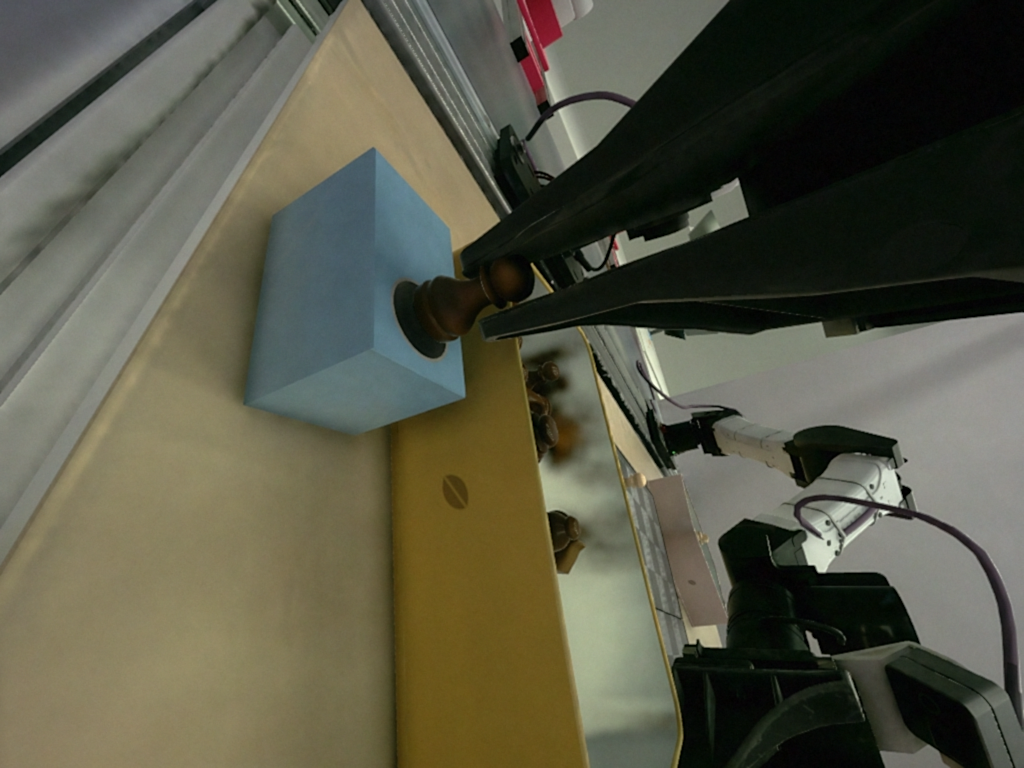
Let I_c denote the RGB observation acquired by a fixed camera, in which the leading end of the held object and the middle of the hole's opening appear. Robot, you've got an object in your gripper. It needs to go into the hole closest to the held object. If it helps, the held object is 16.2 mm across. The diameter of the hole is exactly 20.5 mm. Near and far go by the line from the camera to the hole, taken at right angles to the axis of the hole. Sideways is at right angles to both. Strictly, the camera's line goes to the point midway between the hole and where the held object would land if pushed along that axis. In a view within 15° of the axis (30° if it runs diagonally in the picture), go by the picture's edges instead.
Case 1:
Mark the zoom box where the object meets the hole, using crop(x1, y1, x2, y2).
crop(380, 180, 630, 430)
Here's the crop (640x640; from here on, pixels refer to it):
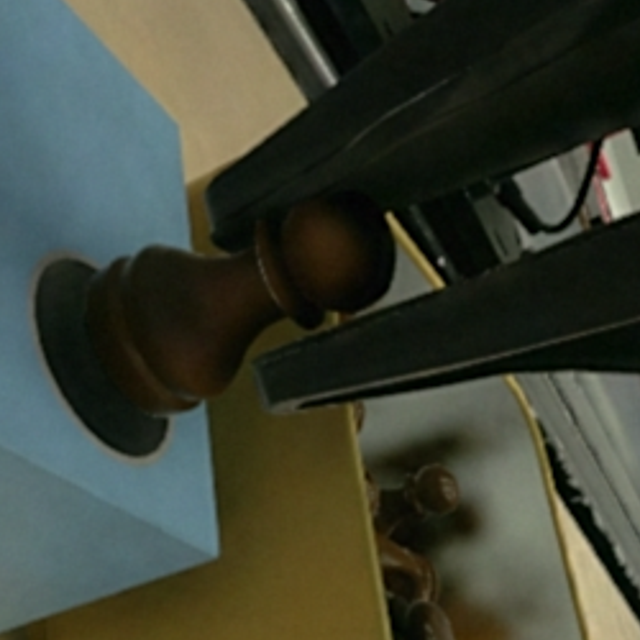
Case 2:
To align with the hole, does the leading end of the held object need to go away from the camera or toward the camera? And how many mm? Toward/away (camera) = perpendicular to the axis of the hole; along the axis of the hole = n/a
2 mm toward
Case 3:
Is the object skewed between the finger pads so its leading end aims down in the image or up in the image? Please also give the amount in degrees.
3° down
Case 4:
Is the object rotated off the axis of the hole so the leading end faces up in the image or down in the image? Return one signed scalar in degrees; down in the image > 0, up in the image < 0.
1
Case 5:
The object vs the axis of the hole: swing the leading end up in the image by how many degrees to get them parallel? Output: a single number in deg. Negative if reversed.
1
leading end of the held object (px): (132, 346)
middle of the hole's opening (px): (107, 358)
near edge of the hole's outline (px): (54, 382)
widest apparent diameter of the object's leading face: 163 px
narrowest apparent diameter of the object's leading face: 76 px
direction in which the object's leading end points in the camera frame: [-0.88, 0.31, 0.37]
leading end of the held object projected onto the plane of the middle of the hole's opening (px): (118, 352)
